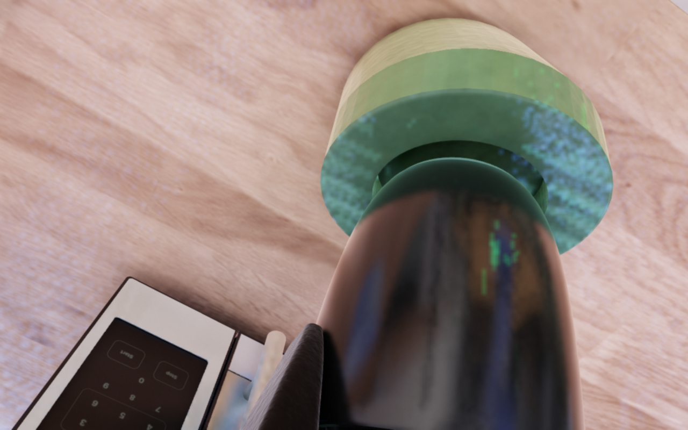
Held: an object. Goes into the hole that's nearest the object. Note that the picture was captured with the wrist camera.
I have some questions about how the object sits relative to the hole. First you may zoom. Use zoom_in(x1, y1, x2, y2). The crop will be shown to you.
zoom_in(268, 10, 688, 430)
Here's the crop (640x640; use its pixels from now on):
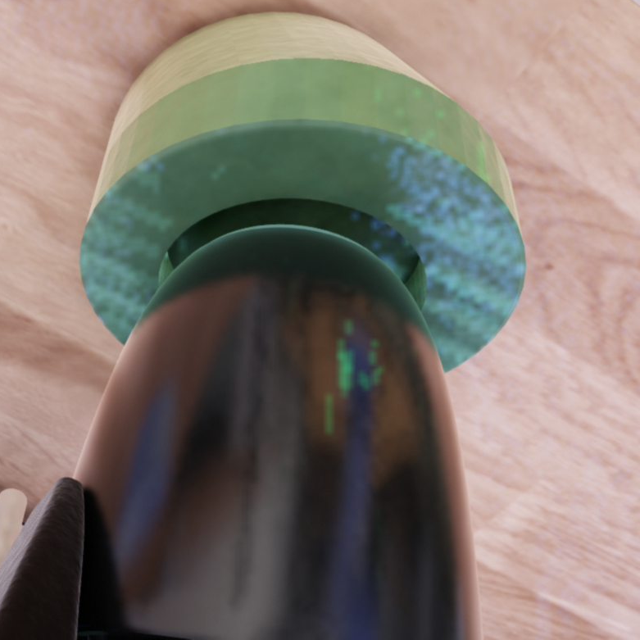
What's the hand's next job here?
Swing the object's tail end 3 degrees right, pivoting on its leading end. Move the object 5.8 mm farther from the camera. Then guide it straight in.
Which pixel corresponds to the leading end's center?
(286, 299)
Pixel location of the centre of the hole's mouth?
(287, 293)
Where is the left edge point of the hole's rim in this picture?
(159, 289)
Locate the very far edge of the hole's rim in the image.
(283, 367)
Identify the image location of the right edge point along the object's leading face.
(402, 308)
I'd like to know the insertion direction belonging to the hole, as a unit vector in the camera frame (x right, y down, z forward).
[0.17, -0.78, 0.60]
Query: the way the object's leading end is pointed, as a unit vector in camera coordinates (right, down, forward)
[0.22, -0.78, 0.59]
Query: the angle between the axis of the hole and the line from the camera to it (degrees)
50 degrees
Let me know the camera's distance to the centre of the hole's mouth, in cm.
21.6 cm
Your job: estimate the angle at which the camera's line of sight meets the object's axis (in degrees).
51 degrees
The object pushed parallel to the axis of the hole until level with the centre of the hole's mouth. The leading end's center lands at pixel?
(287, 280)
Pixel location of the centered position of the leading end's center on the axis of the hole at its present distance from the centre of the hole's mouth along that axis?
(286, 313)
